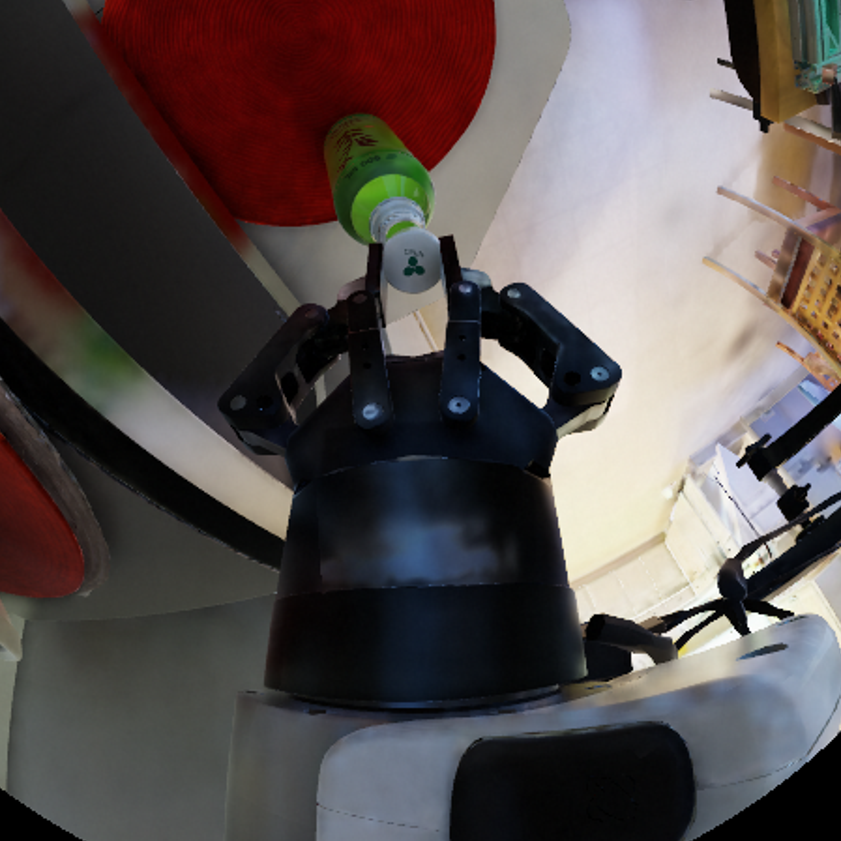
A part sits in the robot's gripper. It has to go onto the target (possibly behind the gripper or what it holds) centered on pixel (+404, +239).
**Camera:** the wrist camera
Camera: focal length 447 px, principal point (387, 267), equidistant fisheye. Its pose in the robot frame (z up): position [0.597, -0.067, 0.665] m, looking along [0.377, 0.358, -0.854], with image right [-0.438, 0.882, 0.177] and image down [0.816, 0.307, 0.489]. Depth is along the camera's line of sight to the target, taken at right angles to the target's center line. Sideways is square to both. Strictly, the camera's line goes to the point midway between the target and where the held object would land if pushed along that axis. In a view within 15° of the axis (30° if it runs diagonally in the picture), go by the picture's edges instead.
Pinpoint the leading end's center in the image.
(413, 256)

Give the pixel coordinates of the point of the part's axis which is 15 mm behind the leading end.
(413, 262)

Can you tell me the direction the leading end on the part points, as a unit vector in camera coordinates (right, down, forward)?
[0.07, -0.19, 0.98]

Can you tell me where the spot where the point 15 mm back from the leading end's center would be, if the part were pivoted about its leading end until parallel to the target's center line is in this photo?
(420, 271)

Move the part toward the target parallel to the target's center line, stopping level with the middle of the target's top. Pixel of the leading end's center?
(405, 239)

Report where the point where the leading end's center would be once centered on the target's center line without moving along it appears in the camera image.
(412, 256)

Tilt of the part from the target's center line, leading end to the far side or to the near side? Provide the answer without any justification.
far side

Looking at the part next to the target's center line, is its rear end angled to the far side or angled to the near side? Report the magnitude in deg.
near side, 22.9°

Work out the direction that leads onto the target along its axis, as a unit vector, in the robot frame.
[0.00, 0.00, -1.00]

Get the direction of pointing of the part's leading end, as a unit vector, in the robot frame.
[0.18, 0.35, -0.92]

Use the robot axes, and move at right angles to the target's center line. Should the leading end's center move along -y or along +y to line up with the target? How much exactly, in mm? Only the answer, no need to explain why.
-y, 0.6 mm

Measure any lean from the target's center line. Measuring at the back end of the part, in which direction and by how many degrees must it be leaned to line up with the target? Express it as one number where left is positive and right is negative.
-4.9°

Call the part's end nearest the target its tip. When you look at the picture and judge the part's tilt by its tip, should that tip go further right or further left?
The tip should go further left.
